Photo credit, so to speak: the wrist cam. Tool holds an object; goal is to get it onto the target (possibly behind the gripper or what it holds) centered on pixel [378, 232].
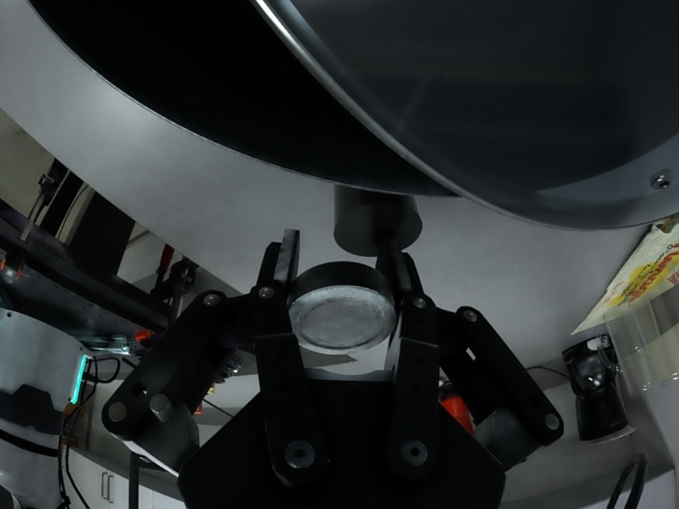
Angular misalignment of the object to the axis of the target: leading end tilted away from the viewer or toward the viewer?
Away
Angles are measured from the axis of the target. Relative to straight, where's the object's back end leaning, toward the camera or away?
It's leaning toward the camera.
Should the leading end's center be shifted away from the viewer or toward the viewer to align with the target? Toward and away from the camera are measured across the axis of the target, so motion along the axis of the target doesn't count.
Away
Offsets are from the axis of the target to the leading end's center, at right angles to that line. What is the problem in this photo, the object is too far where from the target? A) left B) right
A
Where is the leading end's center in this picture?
(339, 299)
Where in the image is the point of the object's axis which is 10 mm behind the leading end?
(340, 319)
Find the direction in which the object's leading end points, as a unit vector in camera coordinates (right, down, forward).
[-0.04, -0.65, 0.76]
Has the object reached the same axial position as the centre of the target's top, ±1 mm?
No
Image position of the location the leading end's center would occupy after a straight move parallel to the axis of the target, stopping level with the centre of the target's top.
(337, 232)
